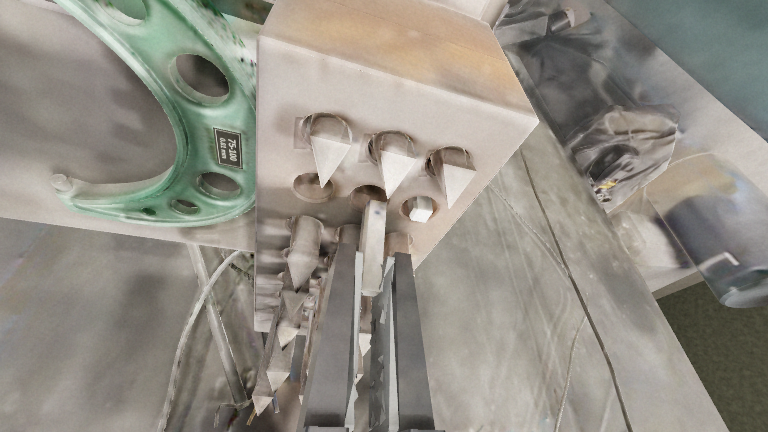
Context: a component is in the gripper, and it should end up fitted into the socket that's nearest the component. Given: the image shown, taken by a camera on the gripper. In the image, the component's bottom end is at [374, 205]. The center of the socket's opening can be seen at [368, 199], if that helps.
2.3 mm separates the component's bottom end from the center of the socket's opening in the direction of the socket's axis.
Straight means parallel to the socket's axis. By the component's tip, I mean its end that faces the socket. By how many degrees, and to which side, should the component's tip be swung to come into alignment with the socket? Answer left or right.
3.9 degrees, left

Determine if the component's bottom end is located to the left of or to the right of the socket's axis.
right

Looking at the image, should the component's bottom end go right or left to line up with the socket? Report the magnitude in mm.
1.8 mm left

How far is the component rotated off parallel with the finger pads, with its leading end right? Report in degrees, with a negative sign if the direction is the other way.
0.0

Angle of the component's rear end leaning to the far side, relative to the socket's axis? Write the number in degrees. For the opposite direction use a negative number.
10.4

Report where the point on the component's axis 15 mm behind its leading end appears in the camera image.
[370, 251]

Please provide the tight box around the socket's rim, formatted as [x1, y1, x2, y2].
[349, 186, 388, 211]

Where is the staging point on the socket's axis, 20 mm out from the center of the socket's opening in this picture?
[367, 255]
